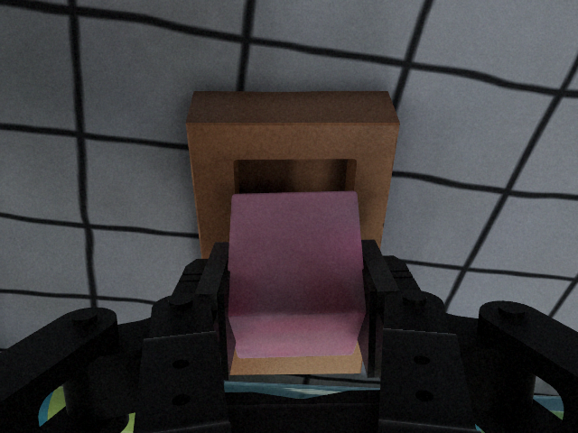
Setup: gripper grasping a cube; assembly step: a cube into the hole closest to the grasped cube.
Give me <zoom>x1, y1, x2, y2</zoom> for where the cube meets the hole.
<zoom>140, 80, 420, 360</zoom>
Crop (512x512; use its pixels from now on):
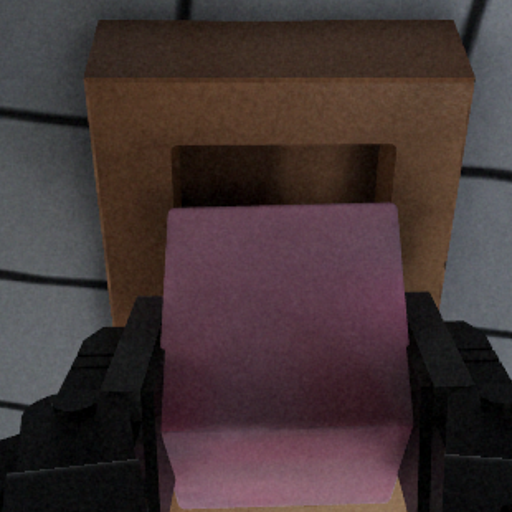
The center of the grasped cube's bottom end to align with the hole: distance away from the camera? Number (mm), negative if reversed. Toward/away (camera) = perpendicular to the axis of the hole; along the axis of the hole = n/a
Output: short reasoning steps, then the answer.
Leading end at (282, 262), hole at (281, 239)
Gap along the axis ≈ 8.4 mm
Pushed straight in, it lands at (281, 230)
Its miss has a component of 8.3 px nearer to the camera
Scale that way ≈ 4.76 px/mm
Offset = 8.3 / 4.76 = 1.7 mm
Answer: 1.7
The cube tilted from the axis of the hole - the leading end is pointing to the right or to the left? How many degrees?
right, 1°
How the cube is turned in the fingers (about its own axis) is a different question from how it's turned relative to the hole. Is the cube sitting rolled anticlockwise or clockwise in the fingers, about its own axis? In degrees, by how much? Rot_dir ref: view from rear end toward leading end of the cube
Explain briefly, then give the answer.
Across its leading end, its midline runs from (178, 264) to (387, 260)
Square in the fingers, that would run from (178, 264) to (386, 260)
So it's rolled about 0°
Answer: 0°
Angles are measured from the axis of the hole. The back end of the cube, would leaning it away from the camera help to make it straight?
No
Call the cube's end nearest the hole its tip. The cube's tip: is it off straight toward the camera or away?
Toward, by 21°.
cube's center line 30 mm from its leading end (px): (287, 443)
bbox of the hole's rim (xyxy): [169, 144, 397, 322]
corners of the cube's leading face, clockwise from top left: (166, 204), (397, 199), (378, 310), (187, 314)
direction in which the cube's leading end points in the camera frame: [-0.02, -0.86, 0.51]
